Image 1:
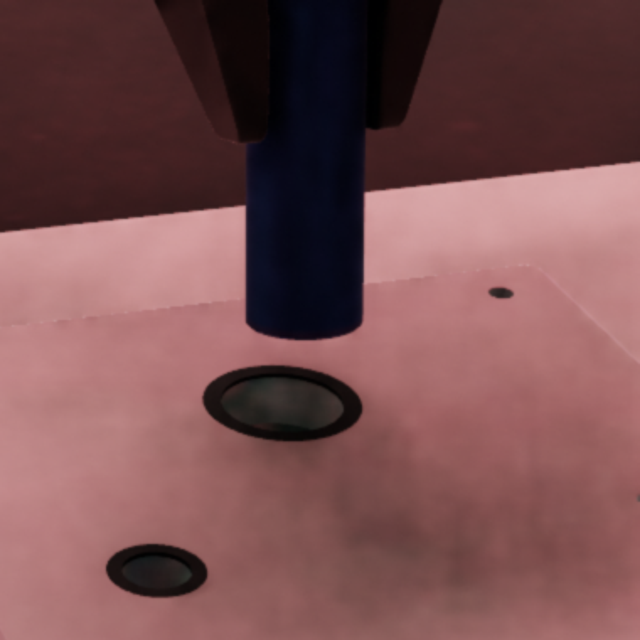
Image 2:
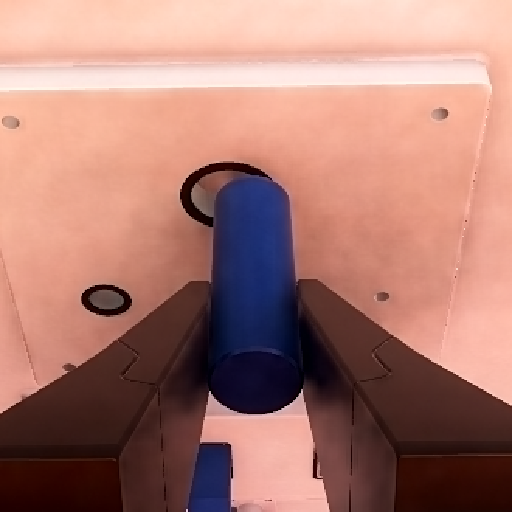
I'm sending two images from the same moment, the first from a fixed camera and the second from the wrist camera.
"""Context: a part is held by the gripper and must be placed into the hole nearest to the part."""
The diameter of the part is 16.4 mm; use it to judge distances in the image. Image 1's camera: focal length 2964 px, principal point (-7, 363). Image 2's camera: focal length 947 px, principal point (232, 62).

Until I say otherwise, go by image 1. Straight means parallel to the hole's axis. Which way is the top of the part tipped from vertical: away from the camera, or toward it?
away
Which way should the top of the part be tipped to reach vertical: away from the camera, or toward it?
toward
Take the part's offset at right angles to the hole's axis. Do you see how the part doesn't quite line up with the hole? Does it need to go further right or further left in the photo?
It needs to go further left.
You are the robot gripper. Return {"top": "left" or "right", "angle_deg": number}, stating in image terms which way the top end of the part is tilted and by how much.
{"top": "left", "angle_deg": 4}
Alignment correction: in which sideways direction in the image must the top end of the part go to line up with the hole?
Right
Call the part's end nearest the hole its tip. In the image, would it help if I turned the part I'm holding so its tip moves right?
No
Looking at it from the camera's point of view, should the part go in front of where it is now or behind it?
front
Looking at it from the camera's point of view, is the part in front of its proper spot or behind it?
behind
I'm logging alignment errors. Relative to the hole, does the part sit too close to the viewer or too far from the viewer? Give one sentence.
It sits too far from the viewer.
